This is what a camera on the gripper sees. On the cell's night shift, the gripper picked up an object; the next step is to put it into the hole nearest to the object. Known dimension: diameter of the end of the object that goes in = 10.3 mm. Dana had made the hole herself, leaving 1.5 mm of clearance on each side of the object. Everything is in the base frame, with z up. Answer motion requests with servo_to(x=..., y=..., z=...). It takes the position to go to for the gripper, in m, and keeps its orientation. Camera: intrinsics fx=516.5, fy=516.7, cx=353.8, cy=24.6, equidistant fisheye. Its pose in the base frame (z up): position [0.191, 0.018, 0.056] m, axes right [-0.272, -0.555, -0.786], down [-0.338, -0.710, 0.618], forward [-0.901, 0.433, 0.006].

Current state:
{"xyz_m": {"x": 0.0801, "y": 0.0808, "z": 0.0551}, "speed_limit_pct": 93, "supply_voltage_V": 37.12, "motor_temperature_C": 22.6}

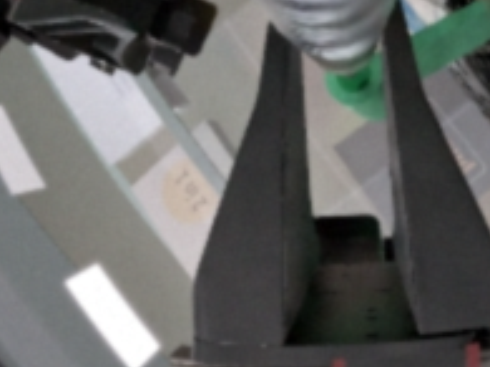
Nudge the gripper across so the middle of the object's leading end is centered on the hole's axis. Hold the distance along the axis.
servo_to(x=0.0801, y=0.0809, z=0.0551)
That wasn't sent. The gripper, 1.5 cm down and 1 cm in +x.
servo_to(x=0.0901, y=0.0808, z=0.0401)
